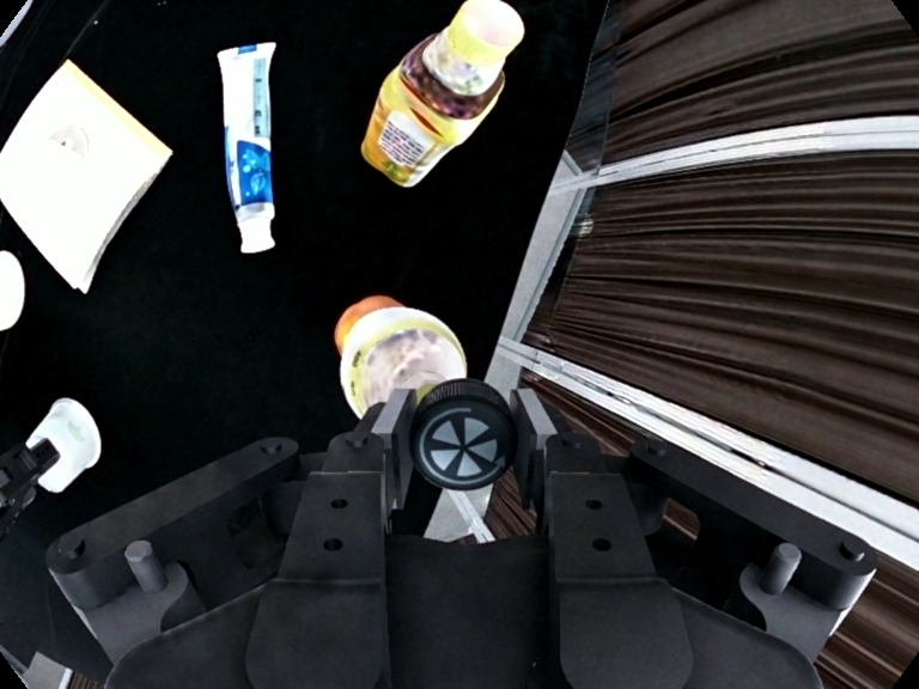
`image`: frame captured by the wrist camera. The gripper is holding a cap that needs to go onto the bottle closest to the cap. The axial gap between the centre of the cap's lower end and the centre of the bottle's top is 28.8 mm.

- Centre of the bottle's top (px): [431, 410]
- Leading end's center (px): [463, 424]
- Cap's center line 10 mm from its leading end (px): [463, 438]
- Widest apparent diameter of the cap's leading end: 98 px
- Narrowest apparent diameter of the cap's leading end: 89 px
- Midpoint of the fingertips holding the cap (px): [463, 424]
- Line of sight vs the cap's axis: 24°
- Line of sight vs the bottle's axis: 25°
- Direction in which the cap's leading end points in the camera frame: [0.00, -0.21, 0.98]
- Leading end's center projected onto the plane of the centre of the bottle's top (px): [437, 397]
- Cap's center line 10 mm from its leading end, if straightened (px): [474, 437]

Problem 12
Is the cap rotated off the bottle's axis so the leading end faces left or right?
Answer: Right

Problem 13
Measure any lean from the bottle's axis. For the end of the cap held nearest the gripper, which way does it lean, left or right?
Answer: left

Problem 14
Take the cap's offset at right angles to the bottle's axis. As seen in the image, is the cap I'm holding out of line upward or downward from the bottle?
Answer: upward

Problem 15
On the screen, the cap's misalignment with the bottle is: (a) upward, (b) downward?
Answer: (a) upward

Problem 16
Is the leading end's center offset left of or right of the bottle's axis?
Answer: Right
